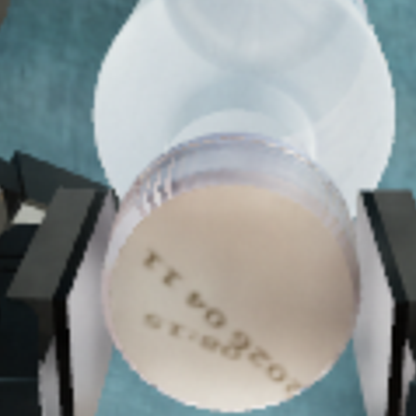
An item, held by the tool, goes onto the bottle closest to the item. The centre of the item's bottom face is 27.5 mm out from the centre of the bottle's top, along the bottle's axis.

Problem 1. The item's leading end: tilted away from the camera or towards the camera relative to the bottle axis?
away

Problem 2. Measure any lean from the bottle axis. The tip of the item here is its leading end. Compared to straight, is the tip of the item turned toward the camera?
No

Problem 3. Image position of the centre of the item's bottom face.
[233, 250]

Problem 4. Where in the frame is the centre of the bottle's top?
[236, 186]

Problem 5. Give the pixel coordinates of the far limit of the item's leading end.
[224, 360]

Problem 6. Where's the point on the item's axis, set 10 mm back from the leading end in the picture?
[233, 275]

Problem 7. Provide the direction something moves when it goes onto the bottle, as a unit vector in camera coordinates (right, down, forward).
[0.08, -0.24, 0.97]

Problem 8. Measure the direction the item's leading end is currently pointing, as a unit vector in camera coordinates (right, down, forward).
[0.06, -0.18, 0.98]

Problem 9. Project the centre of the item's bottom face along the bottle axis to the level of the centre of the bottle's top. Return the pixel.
[238, 182]

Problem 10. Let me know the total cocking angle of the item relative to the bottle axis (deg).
4
